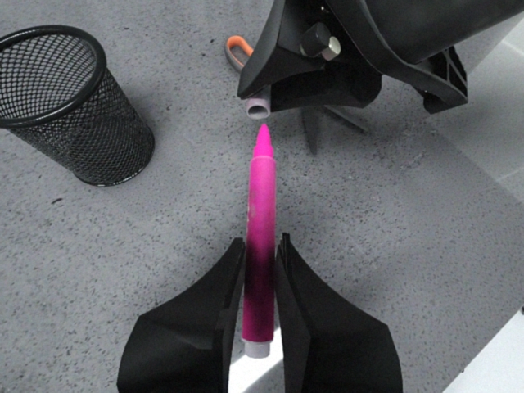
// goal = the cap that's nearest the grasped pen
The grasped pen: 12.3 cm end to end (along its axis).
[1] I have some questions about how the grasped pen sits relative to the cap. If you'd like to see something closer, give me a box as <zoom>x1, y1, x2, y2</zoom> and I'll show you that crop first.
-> <zoom>220, 70, 320, 170</zoom>
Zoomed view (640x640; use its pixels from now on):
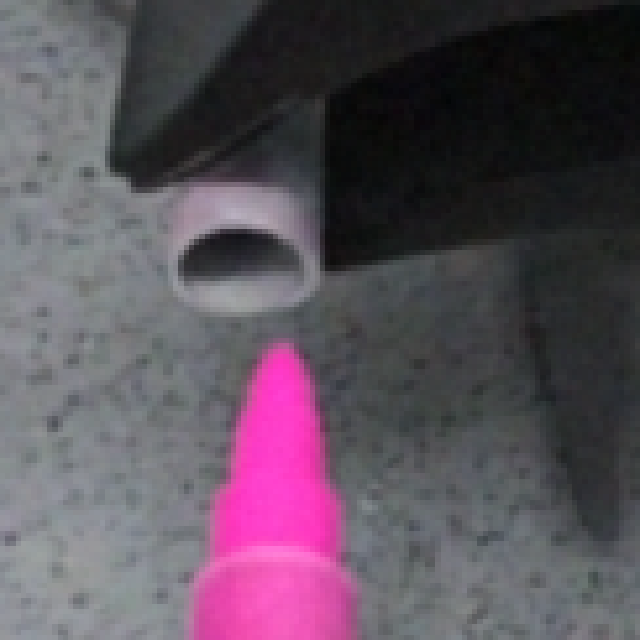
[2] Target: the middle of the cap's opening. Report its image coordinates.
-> [241, 270]
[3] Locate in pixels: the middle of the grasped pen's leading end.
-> [282, 348]
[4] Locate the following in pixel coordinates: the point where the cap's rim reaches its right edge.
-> [306, 273]
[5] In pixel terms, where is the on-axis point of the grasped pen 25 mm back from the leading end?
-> [275, 583]
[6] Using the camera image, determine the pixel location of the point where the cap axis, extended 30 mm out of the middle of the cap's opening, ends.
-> [231, 540]
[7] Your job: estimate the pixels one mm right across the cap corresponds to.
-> 10.2
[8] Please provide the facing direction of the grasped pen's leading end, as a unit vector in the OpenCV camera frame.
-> [0.03, -0.95, 0.31]
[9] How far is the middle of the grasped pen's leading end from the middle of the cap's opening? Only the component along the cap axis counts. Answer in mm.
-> 9.5 mm
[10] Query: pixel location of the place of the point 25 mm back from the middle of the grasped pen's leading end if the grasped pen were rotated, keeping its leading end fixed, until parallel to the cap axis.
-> [275, 581]
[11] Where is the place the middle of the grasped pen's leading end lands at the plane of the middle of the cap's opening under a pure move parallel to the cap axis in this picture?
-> [284, 266]
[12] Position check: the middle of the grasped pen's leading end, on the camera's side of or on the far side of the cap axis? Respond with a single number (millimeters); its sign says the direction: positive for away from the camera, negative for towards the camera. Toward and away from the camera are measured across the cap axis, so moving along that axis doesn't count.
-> -0.9
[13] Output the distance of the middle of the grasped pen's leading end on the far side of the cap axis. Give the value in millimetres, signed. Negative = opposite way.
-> -0.9
